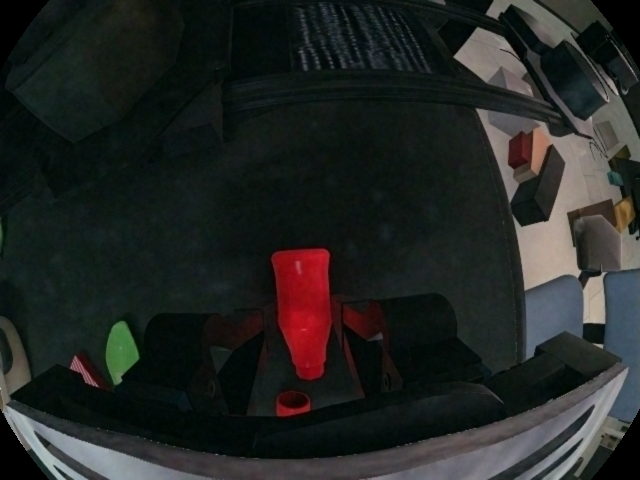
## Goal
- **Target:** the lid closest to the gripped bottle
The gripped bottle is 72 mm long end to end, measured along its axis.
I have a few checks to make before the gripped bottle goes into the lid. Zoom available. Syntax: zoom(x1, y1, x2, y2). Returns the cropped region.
zoom(230, 290, 370, 430)
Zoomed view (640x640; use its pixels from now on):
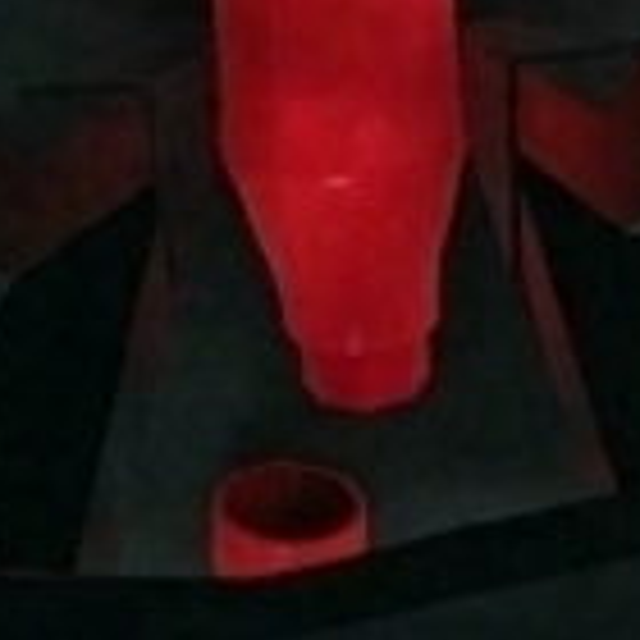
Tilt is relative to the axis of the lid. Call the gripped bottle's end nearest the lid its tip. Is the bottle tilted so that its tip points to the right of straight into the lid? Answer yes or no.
yes
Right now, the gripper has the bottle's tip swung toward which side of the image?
Right
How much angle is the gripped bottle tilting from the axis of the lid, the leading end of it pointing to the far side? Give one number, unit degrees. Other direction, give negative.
1
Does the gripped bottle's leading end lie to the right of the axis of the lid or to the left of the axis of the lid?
Right
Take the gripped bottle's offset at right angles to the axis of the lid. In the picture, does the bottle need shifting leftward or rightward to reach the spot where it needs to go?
It needs shifting leftward.
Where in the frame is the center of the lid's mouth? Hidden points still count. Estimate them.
x=290, y=501
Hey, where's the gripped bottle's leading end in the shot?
x=367, y=378
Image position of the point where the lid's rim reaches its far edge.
x=293, y=467
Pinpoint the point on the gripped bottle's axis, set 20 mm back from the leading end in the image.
x=354, y=240
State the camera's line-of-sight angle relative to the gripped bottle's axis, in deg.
59
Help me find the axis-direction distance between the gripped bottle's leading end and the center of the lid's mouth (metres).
0.0206
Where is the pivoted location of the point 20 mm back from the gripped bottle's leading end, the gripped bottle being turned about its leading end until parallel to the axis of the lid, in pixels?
x=377, y=239
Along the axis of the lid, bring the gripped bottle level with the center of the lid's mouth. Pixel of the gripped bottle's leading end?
x=357, y=504
